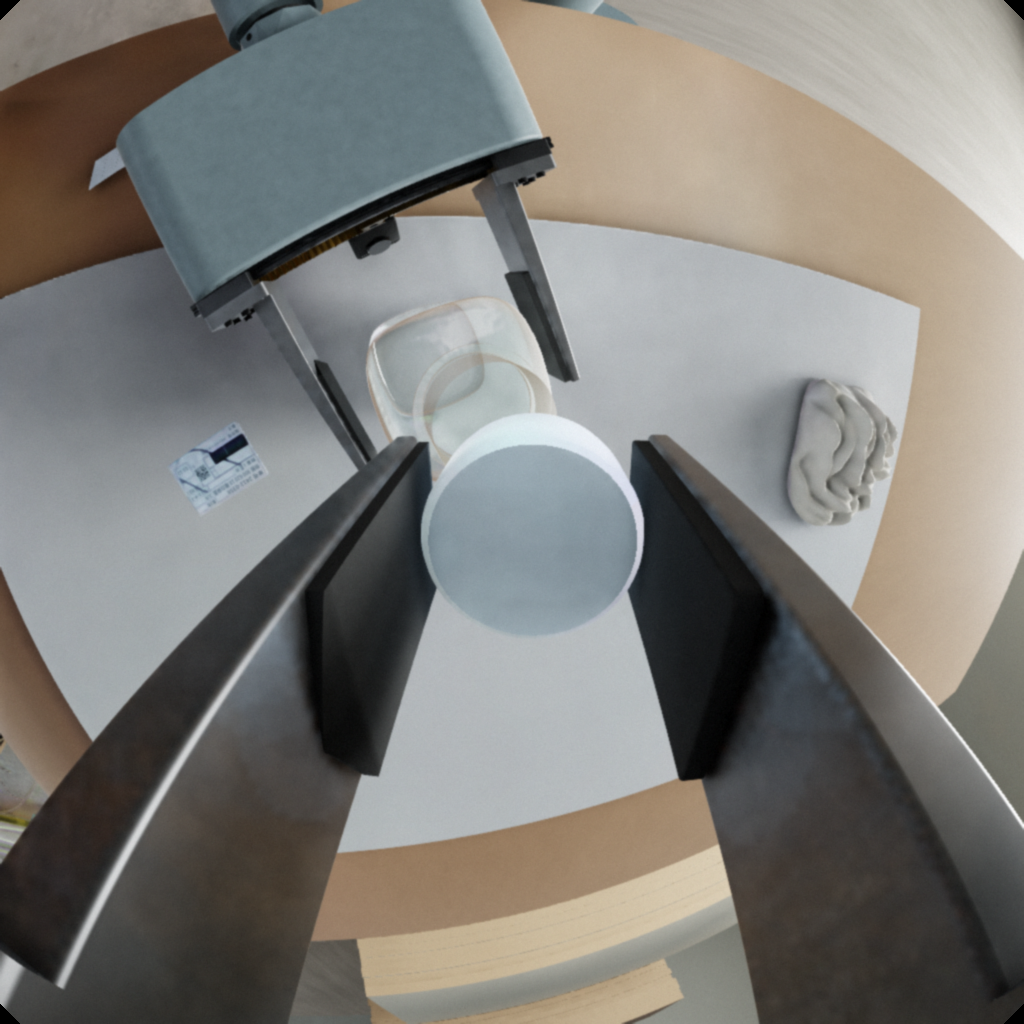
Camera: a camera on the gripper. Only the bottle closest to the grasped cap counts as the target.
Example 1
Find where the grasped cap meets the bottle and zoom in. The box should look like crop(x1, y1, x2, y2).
crop(320, 190, 730, 600)
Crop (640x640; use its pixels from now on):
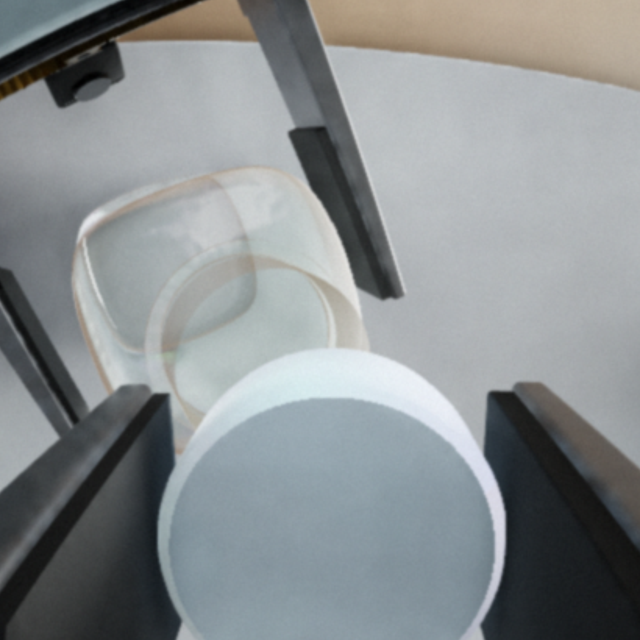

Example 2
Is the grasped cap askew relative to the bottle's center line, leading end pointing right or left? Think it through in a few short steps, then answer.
Leading end at (332, 492)
20 mm back along its center line: (331, 557)
If it were straight, that would be at (390, 565)
The difference has a component of 56.3 px left
At about 9.08 px/mm, that's 56.3 / 9.08 = 6.2 mm
Its rear end leans asin(6.2 / 20) = 18° that way, so its leading end points right
=> right

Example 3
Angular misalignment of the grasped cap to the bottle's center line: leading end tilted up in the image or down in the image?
down

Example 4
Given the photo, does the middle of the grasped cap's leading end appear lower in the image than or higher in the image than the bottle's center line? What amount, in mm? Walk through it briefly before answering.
Leading end at (332, 492), bottle at (275, 368)
Gap along the axis ≈ 32.1 mm
Pushed straight on, it lands at (273, 418)
Its miss has a component of 50.2 px down in the image
Scale that way ≈ 5.85 px/mm
Offset = 50.2 / 5.85 = 8.6 mm
=> lower, 8.6 mm

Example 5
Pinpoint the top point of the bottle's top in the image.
(274, 267)

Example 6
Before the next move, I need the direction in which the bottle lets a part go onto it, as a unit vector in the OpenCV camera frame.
[-0.27, -0.39, 0.88]

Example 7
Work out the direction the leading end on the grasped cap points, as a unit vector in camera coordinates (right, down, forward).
[0.05, -0.35, 0.94]

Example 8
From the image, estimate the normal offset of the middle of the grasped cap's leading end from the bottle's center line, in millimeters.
8.6 mm
